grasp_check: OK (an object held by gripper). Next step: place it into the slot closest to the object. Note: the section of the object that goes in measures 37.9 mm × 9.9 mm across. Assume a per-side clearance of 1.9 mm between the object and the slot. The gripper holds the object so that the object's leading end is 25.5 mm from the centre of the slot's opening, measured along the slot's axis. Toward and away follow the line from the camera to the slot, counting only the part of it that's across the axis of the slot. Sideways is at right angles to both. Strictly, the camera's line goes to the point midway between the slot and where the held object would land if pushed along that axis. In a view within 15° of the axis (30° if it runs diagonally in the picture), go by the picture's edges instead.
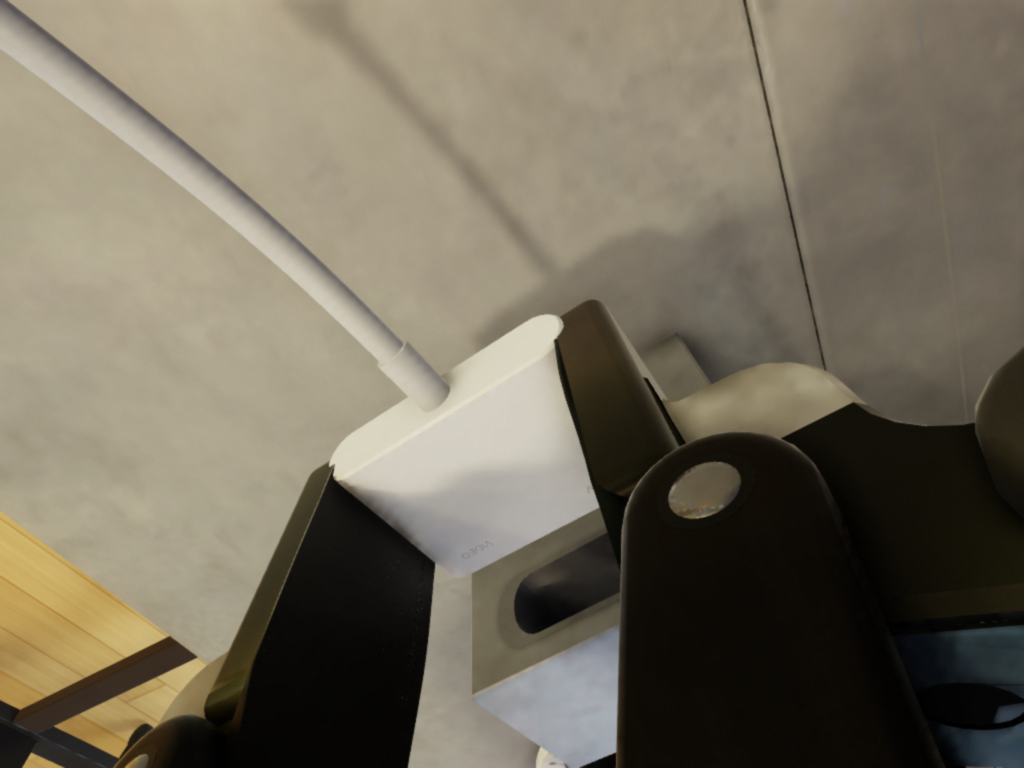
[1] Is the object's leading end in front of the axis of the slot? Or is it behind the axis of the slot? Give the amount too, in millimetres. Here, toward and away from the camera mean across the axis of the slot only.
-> 9.4 mm in front
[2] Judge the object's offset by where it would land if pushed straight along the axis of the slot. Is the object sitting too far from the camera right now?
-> No
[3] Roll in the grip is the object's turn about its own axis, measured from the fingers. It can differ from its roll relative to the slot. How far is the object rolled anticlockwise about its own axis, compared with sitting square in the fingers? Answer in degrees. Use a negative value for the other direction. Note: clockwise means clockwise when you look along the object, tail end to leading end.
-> -1
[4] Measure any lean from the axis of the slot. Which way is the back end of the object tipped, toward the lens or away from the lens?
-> Toward the lens
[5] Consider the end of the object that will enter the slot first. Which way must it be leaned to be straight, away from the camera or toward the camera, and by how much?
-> Toward the camera, 5°
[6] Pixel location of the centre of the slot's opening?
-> (605, 564)
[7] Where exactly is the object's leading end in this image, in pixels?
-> (547, 513)
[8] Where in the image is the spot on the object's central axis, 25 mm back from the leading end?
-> (445, 412)
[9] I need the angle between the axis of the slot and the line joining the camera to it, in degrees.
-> 44
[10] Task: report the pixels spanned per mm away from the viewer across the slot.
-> 4.1
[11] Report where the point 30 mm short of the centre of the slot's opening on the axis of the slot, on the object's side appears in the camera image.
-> (510, 467)
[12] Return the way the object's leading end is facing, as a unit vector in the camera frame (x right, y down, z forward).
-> [0.56, 0.63, 0.53]
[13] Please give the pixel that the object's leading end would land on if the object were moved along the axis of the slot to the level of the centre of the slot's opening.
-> (631, 597)
